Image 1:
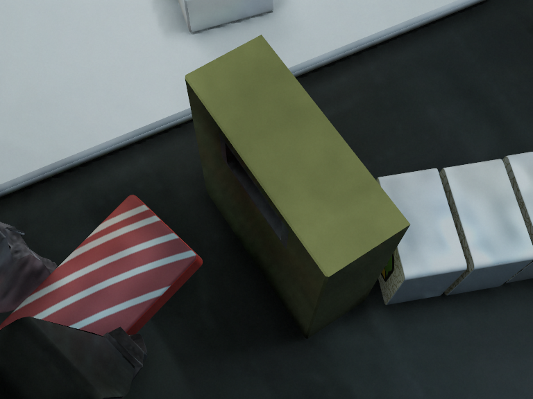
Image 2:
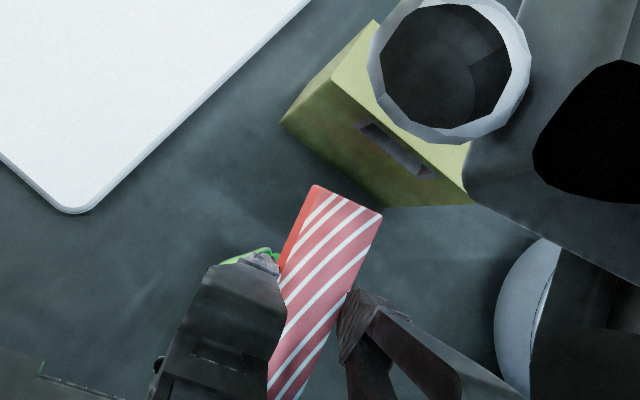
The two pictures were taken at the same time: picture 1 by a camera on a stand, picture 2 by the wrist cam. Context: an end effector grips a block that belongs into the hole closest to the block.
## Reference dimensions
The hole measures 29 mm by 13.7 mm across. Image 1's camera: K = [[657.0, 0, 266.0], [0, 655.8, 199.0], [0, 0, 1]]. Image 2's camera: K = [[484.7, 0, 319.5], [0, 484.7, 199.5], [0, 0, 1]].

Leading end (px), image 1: [169, 227]
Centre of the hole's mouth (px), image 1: [253, 191]
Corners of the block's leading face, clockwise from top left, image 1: [131, 191], [141, 200], [205, 262], [198, 256]
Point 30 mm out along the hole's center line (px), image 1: [160, 246]
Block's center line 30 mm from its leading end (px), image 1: [91, 306]
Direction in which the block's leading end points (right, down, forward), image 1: [0.69, -0.72, 0.12]
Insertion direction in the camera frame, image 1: [0.84, -0.50, 0.22]
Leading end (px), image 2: [348, 199]
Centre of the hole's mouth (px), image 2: [395, 150]
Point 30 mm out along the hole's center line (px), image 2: [350, 216]
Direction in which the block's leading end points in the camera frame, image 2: [0.42, -0.91, -0.02]
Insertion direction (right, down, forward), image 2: [0.56, -0.80, 0.20]
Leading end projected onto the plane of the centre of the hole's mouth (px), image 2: [385, 144]
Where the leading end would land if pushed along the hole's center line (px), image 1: [245, 182]
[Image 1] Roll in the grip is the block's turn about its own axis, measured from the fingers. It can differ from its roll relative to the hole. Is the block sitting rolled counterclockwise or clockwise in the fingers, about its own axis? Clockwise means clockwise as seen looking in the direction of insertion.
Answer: Clockwise
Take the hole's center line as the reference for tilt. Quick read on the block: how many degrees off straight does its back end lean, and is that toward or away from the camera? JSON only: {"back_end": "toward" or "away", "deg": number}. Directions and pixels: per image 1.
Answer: {"back_end": "away", "deg": 5}
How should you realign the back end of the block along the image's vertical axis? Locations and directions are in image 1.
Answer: Tilt it up
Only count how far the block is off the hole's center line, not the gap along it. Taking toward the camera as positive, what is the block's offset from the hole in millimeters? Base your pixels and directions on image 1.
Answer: -2.6 mm
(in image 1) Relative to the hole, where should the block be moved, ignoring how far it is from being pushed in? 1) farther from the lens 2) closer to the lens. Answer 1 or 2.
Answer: 2
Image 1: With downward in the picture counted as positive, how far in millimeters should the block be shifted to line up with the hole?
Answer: +3.3 mm
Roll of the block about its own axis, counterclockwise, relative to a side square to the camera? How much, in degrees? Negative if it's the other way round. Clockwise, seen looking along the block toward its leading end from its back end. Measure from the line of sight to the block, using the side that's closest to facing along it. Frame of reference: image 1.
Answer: 16
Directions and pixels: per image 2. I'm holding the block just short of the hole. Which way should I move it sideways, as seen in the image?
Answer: Right.
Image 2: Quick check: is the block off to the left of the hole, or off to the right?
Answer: It's off to the left.
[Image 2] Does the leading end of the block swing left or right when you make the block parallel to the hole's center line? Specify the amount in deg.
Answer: Right, 9°
